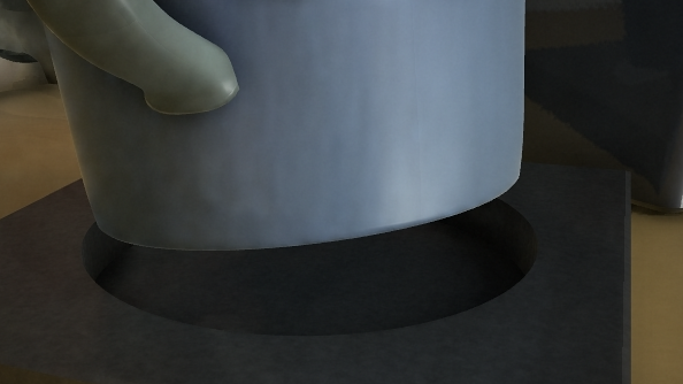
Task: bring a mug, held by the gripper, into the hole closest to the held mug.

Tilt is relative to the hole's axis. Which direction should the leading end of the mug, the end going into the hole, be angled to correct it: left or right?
left
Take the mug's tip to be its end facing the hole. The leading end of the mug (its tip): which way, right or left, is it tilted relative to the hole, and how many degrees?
Right, 6°
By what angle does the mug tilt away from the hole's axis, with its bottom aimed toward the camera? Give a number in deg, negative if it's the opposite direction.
7
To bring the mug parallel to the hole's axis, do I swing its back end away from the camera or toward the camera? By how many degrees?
Toward, 7°
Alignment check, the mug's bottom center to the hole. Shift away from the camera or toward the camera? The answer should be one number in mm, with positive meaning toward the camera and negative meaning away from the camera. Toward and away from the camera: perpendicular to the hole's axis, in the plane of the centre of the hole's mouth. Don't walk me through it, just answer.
-0.5
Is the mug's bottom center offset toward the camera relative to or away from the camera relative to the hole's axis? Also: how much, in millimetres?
Toward, 0.5 mm
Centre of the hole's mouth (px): [308, 227]
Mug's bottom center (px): [306, 190]
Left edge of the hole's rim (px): [87, 230]
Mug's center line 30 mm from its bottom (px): [286, 26]
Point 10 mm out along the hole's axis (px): [307, 178]
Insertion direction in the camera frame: [0.02, 0.92, 0.39]
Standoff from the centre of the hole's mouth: 7.7 mm
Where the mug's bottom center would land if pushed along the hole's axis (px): [307, 228]
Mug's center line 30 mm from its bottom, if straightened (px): [303, 27]
